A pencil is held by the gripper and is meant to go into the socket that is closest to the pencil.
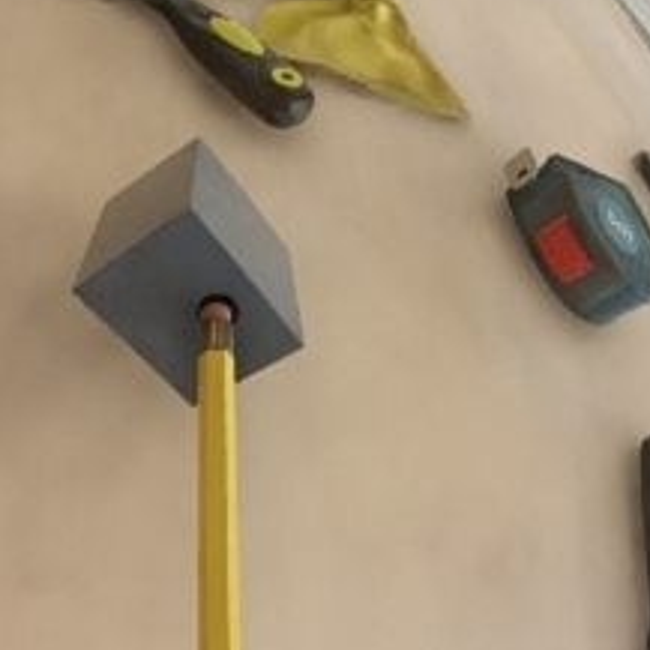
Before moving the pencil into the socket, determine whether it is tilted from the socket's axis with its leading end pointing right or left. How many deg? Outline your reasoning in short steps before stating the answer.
Leading end at (215, 311)
50 mm back along its center line: (217, 505)
If it were straight, that would be at (213, 462)
The difference has a component of 4.6 px right
At about 5.22 px/mm, that's 4.6 / 5.22 = 0.9 mm
Its rear end leans asin(0.9 / 50) = 1° that way, so its leading end points left
So: left, 1°
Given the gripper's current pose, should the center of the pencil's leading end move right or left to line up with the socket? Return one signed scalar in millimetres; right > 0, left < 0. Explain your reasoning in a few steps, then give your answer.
Leading end at (215, 311), socket at (217, 312)
Gap along the axis ≈ 1.1 mm
Pushed straight in, it lands at (216, 309)
Its miss has a component of 1.7 px left
Scale that way ≈ 4.16 px/mm
Offset = 1.7 / 4.16 = 0.4 mm
So: 0.4
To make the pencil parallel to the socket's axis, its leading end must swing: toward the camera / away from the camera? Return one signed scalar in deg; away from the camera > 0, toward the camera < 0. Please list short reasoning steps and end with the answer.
If it were straight, the pencil would be seen about 33° from end-on
It's seen about 50° from end-on
Its rear end leans 50 - 33 = 17° away from the camera, so its leading end points toward the camera
So: 17
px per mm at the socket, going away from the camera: 3.4
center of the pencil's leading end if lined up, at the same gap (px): (217, 314)
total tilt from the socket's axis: 17°
